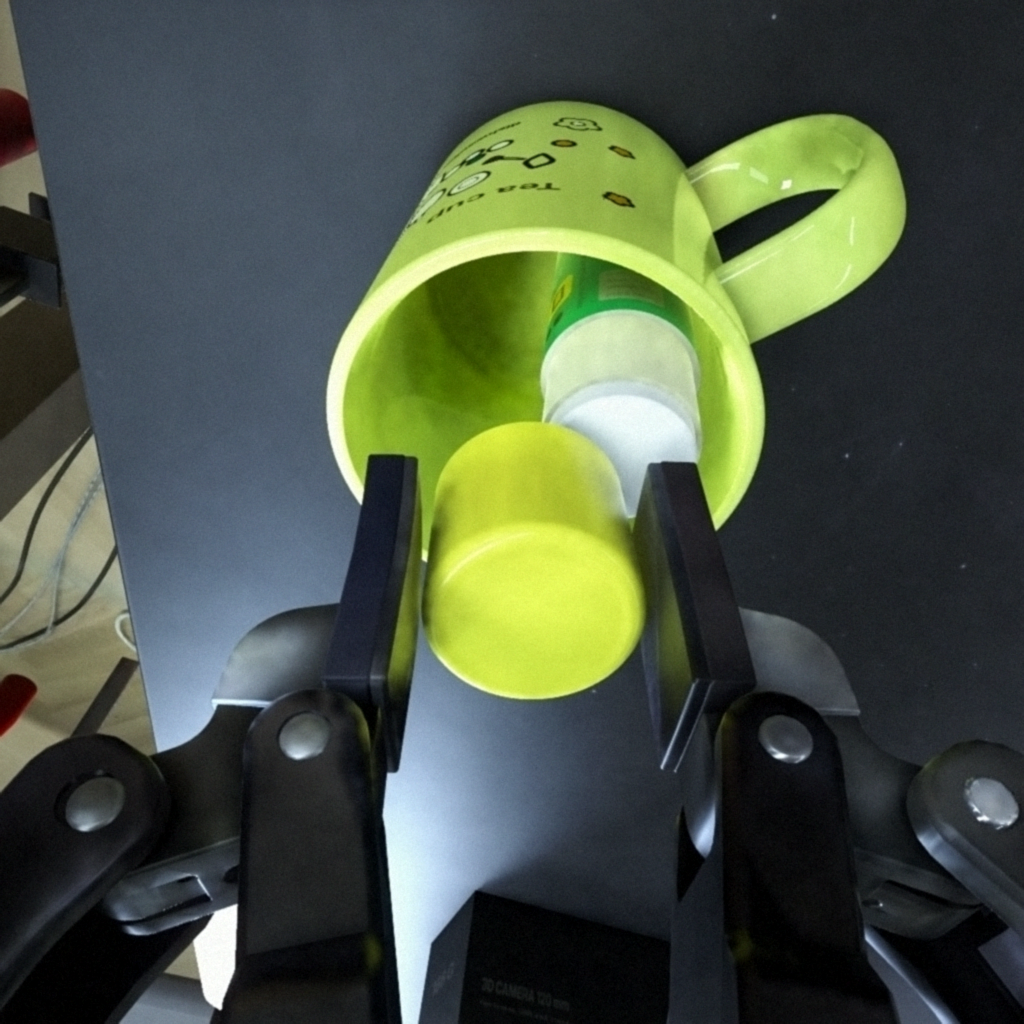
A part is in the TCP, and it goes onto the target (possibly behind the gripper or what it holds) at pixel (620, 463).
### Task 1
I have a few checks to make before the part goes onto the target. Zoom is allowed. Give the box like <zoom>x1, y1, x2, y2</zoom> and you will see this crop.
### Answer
<zoom>260, 220, 800, 760</zoom>
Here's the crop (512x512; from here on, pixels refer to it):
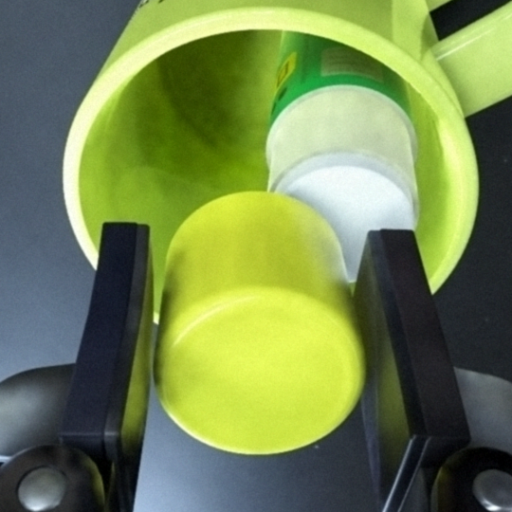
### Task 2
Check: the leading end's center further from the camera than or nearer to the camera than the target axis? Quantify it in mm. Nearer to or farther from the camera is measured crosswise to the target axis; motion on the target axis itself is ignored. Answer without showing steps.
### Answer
Further, 6 mm
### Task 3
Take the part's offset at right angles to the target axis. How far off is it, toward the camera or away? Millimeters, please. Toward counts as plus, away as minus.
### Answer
-6 mm
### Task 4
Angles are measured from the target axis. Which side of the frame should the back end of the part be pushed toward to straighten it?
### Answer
Left
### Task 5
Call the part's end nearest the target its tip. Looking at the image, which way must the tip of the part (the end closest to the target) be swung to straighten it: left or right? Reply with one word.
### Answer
right
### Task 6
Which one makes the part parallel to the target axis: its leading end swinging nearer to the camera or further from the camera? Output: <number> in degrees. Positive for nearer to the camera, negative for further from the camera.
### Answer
7
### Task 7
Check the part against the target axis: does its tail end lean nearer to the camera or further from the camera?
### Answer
Nearer
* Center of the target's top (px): (341, 230)
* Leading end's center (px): (254, 270)
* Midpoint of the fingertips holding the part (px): (256, 273)
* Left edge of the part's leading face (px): (166, 270)
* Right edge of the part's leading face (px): (342, 270)
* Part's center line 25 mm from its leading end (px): (259, 362)
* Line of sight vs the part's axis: 32°
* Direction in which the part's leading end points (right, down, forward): [-0.01, -0.54, 0.84]
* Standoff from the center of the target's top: 5 mm
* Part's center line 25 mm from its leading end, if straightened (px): (240, 377)
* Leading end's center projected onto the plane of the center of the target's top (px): (256, 252)
